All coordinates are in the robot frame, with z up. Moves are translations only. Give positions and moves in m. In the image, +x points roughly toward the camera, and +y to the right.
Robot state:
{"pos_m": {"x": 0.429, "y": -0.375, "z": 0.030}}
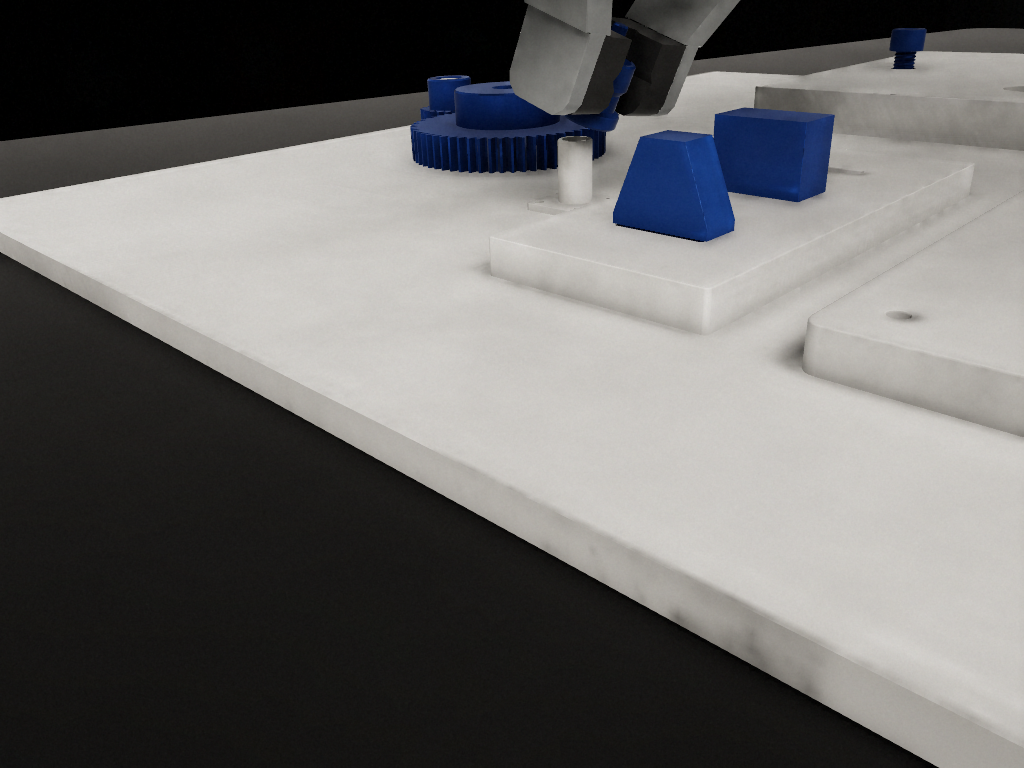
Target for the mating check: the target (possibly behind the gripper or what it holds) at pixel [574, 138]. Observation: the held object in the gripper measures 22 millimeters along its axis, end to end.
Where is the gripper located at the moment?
{"x": 0.429, "y": -0.375, "z": 0.030}
